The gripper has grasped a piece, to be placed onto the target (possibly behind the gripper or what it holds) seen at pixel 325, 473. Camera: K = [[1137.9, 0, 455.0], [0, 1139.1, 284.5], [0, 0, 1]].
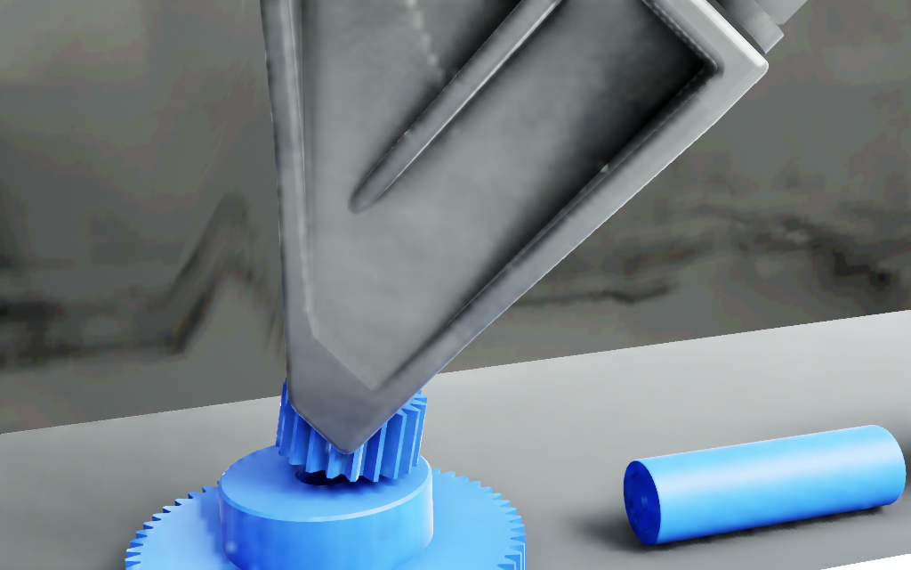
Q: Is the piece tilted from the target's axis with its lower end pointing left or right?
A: Left
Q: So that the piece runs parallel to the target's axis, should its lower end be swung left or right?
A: Right
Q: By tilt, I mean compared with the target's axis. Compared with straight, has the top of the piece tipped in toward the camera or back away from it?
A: It has tipped 1.6 degrees in toward the camera.
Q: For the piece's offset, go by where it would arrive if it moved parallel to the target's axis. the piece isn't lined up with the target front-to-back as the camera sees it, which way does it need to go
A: back, away from the camera
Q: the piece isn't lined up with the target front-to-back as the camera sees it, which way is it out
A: forward, toward the camera
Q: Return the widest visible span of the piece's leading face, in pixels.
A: 143 px
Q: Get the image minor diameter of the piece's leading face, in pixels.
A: 55 px
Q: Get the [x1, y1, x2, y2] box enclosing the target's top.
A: [217, 435, 431, 518]
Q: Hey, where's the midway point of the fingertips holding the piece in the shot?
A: [332, 402]
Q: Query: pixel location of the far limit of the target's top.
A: [325, 435]
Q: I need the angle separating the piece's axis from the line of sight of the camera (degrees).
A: 67.6°
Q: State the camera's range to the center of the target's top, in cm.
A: 18.4 cm
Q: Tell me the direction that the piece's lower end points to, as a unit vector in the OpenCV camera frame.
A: [-0.16, 0.96, 0.23]
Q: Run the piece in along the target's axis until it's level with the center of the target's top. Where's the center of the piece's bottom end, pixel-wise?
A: [348, 474]
